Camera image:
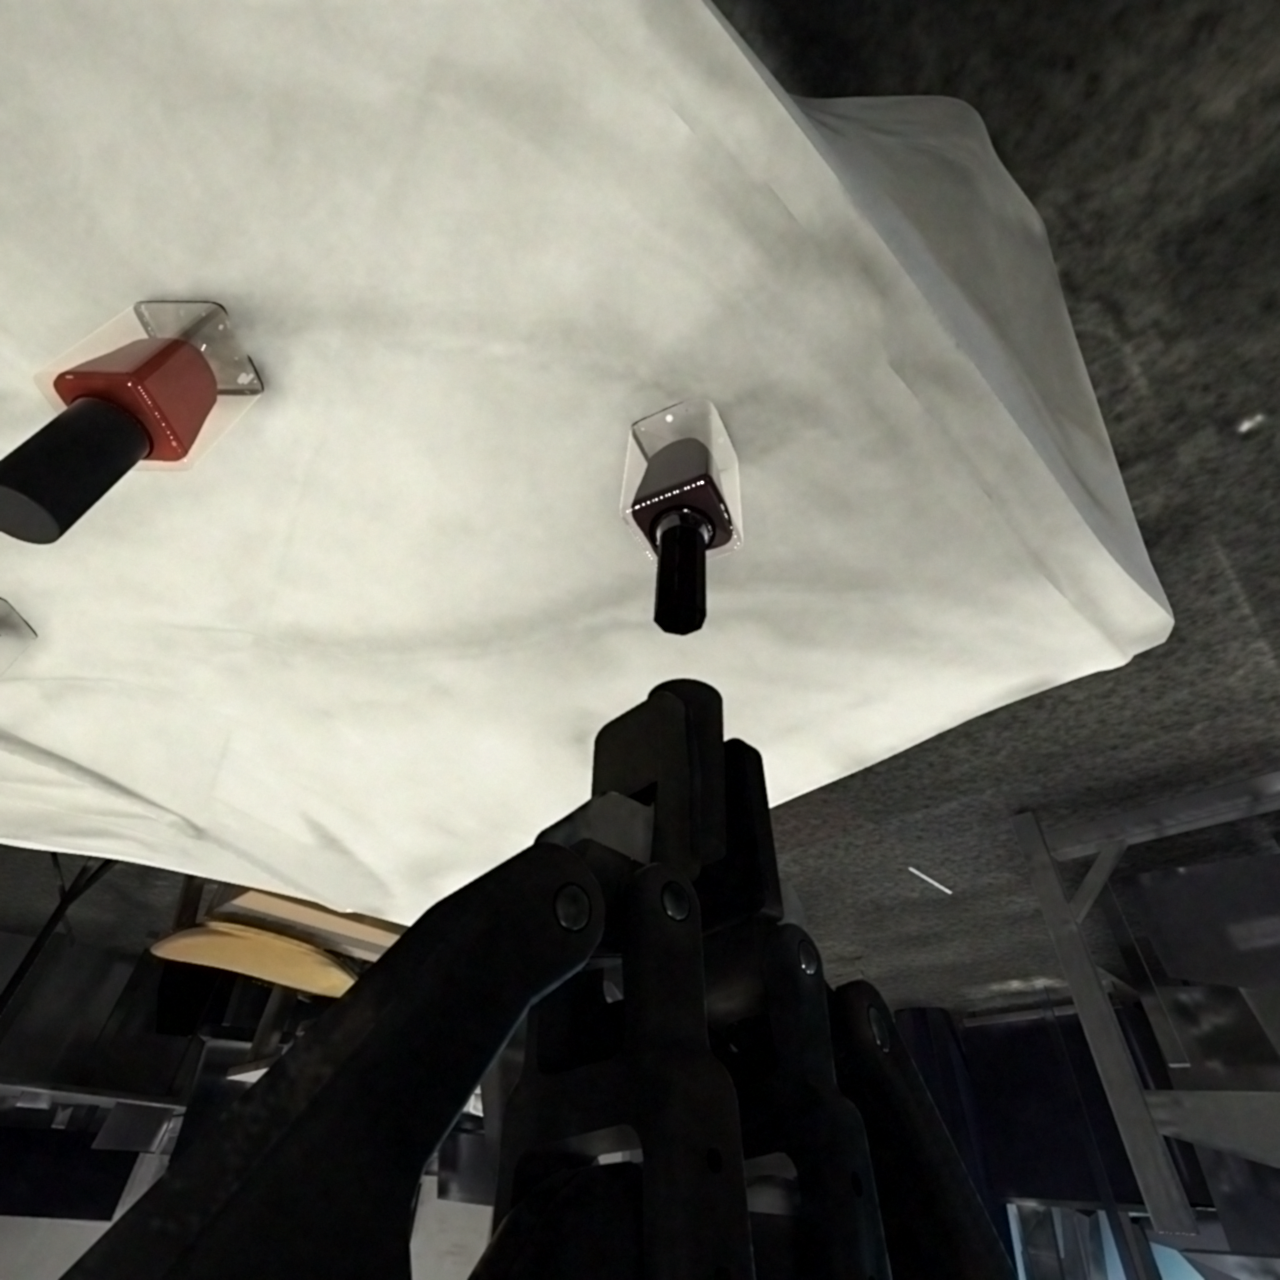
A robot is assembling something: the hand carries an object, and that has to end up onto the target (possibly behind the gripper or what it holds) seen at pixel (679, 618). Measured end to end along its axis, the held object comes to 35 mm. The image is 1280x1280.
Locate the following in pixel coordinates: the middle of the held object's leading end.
(684, 700)
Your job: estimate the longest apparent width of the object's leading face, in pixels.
76 px
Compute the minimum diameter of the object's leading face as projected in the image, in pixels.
45 px
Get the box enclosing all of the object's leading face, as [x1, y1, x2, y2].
[647, 677, 723, 722]
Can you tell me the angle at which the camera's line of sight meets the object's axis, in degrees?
54 deg
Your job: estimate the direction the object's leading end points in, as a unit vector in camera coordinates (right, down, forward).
[0.07, -0.75, 0.66]
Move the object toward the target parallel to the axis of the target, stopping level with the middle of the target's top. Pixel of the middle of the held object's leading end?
(686, 630)
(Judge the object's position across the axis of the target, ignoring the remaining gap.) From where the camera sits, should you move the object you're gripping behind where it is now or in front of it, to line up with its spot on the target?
In front
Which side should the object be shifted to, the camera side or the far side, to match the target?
The camera side, 4.3 mm.
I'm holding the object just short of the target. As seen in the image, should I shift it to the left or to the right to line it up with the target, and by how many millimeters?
To the left, 1.6 mm
